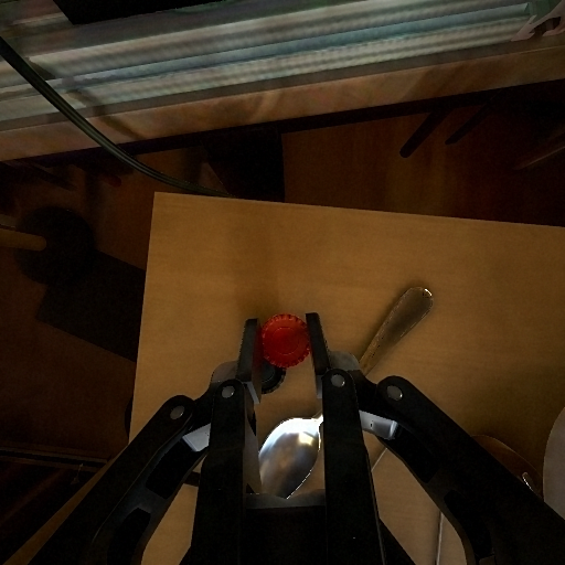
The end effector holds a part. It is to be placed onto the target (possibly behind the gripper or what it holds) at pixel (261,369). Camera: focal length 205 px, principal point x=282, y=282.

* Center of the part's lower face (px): x=285, y=338
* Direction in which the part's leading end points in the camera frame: [0.06, 0.00, 1.00]
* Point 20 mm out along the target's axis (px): x=256, y=385
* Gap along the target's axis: 3.2 mm
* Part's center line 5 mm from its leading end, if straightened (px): x=285, y=341
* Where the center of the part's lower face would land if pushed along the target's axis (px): x=285, y=337
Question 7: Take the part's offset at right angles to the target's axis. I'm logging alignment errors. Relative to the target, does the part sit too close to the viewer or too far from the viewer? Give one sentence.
It sits too close to the viewer.
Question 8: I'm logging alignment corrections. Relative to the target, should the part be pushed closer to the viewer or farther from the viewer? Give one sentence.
It should be pushed farther from the viewer.
